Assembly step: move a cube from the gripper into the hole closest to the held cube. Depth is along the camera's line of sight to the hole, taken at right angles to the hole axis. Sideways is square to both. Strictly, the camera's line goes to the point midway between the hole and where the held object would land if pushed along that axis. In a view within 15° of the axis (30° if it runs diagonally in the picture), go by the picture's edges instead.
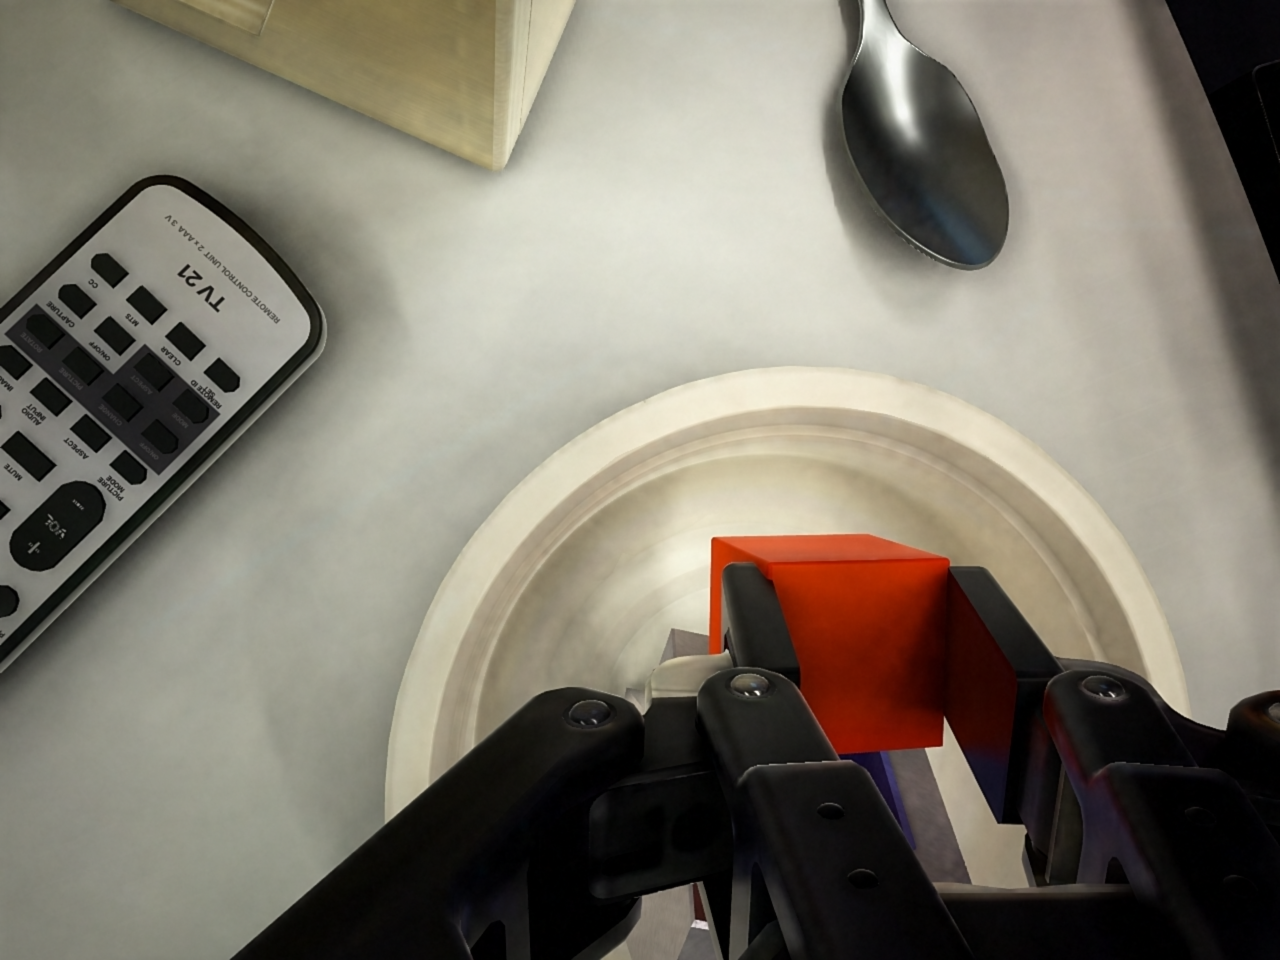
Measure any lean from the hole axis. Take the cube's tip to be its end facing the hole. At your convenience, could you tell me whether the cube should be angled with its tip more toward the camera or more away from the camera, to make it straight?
Away

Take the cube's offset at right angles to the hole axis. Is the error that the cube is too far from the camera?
No

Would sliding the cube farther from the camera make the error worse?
No

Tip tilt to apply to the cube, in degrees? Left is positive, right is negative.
+22.0°

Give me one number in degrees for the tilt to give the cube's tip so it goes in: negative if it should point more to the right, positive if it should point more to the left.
+22.0°
